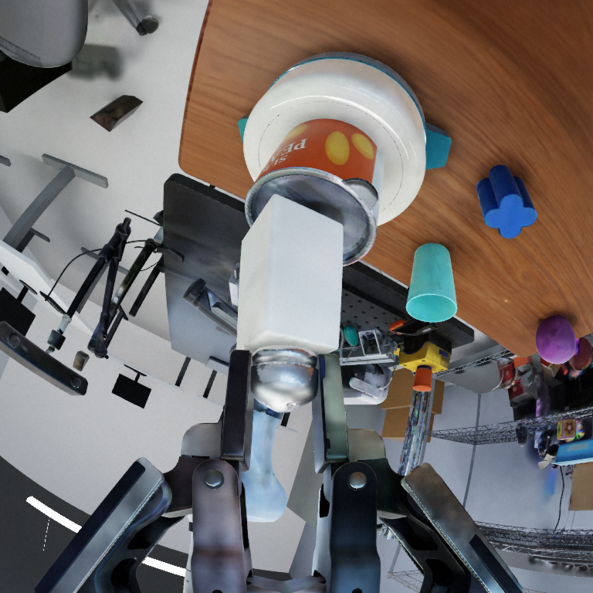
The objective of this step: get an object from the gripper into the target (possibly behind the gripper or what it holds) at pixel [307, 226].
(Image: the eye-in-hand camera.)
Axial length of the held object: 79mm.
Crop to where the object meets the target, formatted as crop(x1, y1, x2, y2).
crop(110, 140, 470, 500)
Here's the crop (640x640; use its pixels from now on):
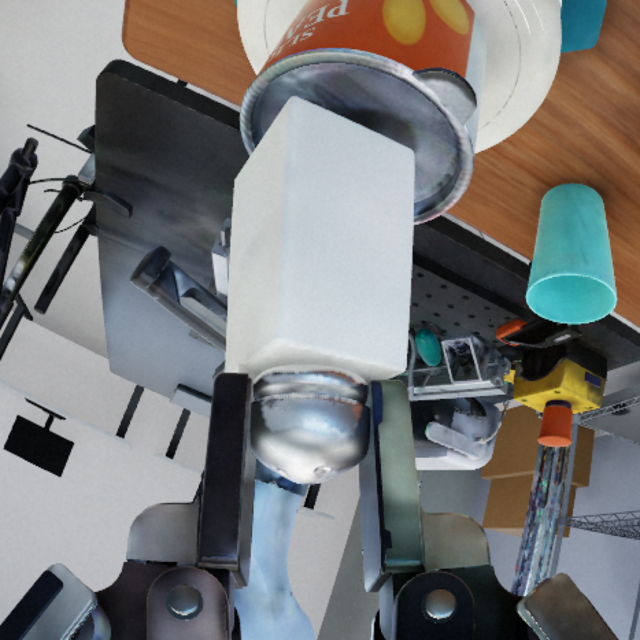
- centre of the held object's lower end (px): (321, 163)
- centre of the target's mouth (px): (351, 153)
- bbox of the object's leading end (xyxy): [233, 91, 416, 219]
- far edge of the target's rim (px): (327, 211)
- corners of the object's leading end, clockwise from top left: (291, 91), (416, 149), (344, 219), (233, 178)
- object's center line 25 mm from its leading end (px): (317, 242)
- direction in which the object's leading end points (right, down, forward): [0.02, -0.86, 0.51]
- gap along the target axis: 6.4 mm
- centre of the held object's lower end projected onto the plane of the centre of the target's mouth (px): (328, 146)
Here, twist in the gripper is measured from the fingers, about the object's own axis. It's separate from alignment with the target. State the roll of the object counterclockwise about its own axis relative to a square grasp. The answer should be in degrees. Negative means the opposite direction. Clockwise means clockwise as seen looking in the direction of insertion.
-25
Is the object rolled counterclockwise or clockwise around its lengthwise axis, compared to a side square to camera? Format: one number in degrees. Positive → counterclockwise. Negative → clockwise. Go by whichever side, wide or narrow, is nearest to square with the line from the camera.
-28
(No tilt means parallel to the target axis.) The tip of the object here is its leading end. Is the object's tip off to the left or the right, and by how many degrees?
The left, 14°
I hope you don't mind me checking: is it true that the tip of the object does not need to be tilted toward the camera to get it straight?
No
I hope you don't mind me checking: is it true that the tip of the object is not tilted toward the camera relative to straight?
Yes
